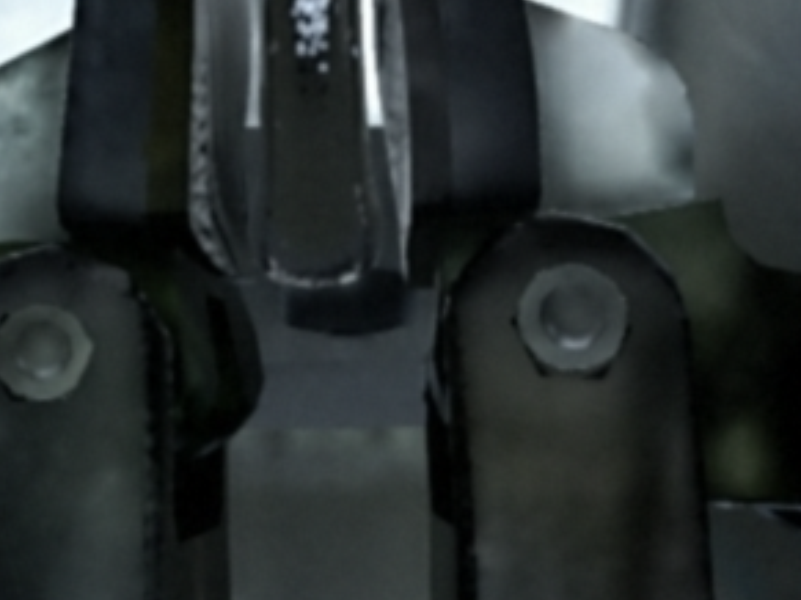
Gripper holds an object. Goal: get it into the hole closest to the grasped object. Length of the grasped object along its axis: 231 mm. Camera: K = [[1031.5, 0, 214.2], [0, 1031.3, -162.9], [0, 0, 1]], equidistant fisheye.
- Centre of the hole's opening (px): (350, 300)
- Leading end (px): (316, 266)
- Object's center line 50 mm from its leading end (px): (314, 143)
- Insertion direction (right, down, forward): [0.07, 0.70, 0.71]
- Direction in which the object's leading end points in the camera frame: [0.09, 0.67, 0.74]
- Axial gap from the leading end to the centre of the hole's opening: 7.3 mm
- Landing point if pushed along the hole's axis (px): (316, 281)
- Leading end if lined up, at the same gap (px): (352, 286)
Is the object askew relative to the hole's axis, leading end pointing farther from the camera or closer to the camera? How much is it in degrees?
Farther, 2°
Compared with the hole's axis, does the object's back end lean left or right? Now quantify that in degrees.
Left, 1°
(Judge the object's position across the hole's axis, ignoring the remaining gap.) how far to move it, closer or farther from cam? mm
closer, 3.1 mm
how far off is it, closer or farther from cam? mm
farther, 3.1 mm
